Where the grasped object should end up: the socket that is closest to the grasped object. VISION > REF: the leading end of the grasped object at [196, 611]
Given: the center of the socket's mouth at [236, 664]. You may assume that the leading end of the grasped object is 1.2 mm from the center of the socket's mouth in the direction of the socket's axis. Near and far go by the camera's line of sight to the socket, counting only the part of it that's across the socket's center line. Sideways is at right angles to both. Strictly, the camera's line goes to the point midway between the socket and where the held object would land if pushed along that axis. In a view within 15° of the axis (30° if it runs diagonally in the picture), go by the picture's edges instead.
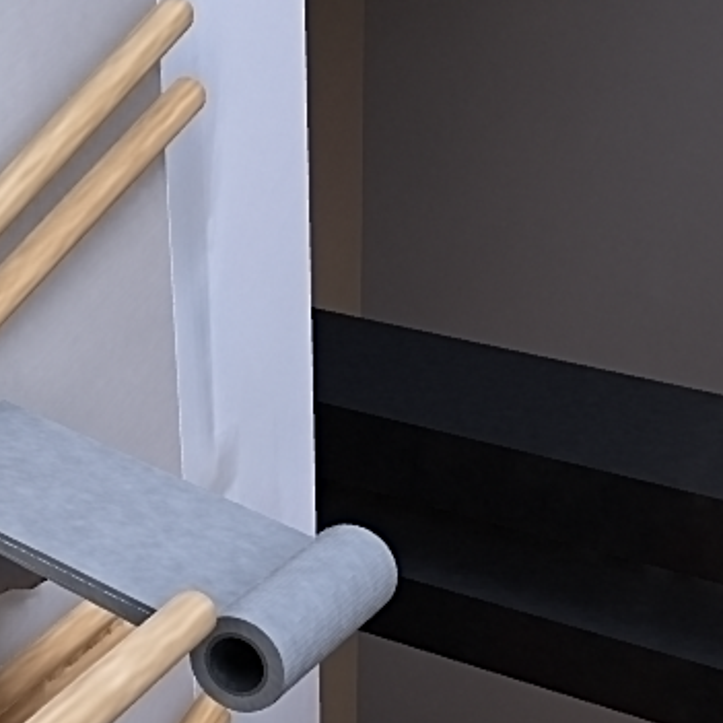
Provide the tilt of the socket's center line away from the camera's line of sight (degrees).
36
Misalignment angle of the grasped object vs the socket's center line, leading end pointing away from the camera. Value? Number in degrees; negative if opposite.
9
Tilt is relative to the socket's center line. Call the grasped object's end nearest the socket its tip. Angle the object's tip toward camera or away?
toward
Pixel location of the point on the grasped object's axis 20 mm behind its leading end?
[142, 658]
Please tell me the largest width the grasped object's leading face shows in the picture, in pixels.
50
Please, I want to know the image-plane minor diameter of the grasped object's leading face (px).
44
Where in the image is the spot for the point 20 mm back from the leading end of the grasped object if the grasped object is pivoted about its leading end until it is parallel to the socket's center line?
[123, 665]
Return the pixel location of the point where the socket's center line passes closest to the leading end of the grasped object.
[232, 668]
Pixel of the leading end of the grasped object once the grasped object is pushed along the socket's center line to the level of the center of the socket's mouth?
[200, 608]
